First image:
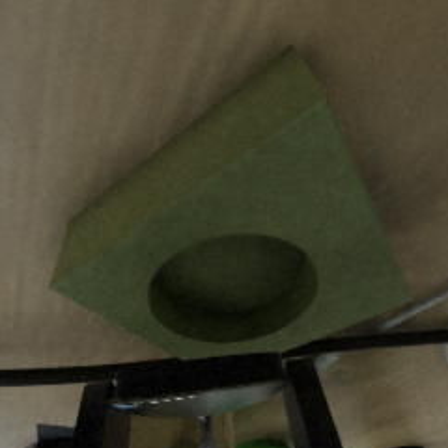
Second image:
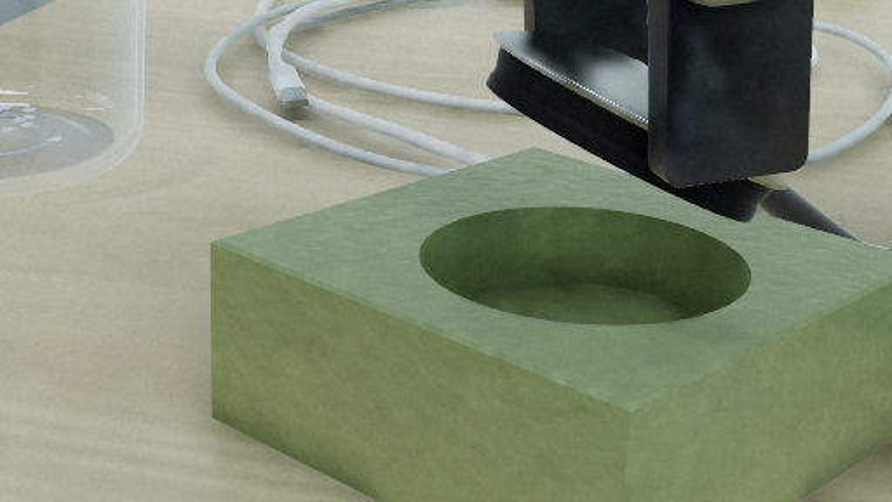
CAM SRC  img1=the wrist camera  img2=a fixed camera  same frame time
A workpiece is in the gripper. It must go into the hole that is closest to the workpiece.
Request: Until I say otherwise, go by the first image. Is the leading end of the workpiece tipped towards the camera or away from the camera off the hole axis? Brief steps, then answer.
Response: If it were straight, the workpiece would be seen about 62° from end-on
It's seen about 87° from end-on
Its tail end leans 87 - 62 = 25° away from the camera, so its leading end points towards the camera
Final answer: towards

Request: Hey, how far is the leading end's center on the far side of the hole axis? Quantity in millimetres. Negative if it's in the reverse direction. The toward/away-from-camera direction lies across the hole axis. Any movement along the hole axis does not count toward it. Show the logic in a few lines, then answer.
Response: The first image: leading end at [199, 363], hole at [233, 298]
The second image: leading end at [617, 152], hole at [584, 260]
Let g be the gap along the axis, d the offset away from the first image's camera, and s the offset to the right in the first image
s ≈ -12.3 mm
In the first image it looks 16.8 mm out along the axis: 0.79 g + 0.62 d + 0.04 s = 16.8
In the second image it looks 3.8 mm across the axis (right is positive): 0.93 d - 0.36 s = 3.8
Solving: g = 22.4 mm, d = -0.7 mm
Final answer: -0.7

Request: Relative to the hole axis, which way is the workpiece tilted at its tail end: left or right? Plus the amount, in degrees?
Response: 1° right

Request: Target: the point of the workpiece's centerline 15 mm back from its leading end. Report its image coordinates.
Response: [205, 418]

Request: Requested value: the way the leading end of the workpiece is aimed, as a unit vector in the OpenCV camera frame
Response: [-0.12, -0.97, 0.22]

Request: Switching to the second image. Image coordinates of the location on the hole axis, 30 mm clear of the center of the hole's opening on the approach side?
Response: [597, 84]

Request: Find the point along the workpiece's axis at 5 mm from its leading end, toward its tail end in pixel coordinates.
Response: [632, 123]

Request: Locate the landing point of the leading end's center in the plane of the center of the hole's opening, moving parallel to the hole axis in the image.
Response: [606, 287]

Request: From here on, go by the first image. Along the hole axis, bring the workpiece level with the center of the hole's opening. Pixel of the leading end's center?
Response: [196, 301]

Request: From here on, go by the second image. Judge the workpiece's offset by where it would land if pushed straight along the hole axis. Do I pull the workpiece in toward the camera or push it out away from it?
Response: Push it out away from the camera, 11.7 mm.

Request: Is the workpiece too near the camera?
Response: Yes
